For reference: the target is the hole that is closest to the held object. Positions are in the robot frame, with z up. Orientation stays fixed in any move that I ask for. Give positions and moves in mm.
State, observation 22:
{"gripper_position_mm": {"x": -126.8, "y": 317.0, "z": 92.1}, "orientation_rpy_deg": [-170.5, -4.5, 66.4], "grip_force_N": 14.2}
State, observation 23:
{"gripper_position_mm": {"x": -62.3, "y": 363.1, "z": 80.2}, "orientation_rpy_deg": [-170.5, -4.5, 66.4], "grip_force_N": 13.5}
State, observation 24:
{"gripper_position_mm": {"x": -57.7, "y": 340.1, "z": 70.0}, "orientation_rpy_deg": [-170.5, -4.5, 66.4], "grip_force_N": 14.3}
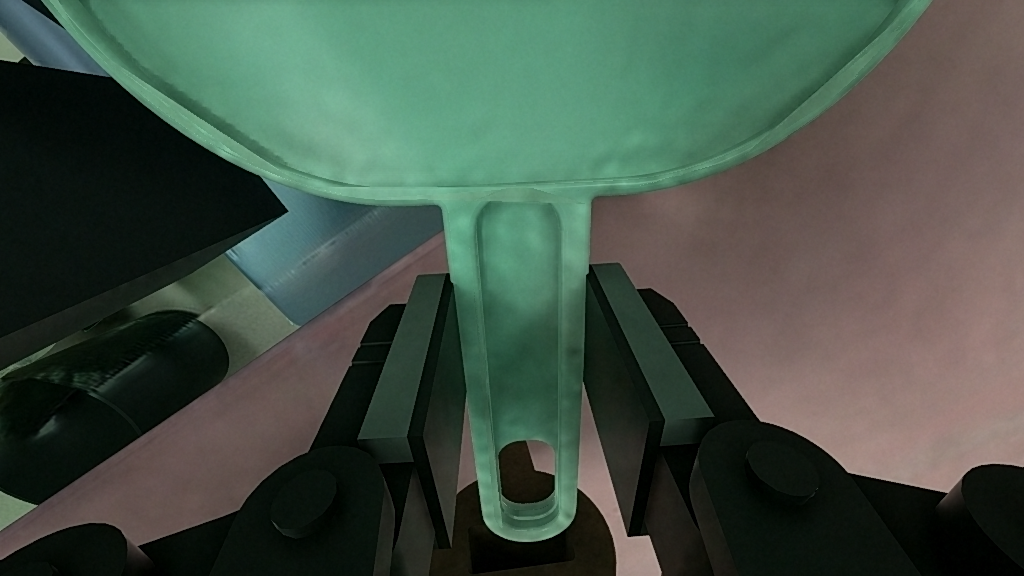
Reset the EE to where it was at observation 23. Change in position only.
{"x": -4.6, "y": 23.0, "z": 10.2}
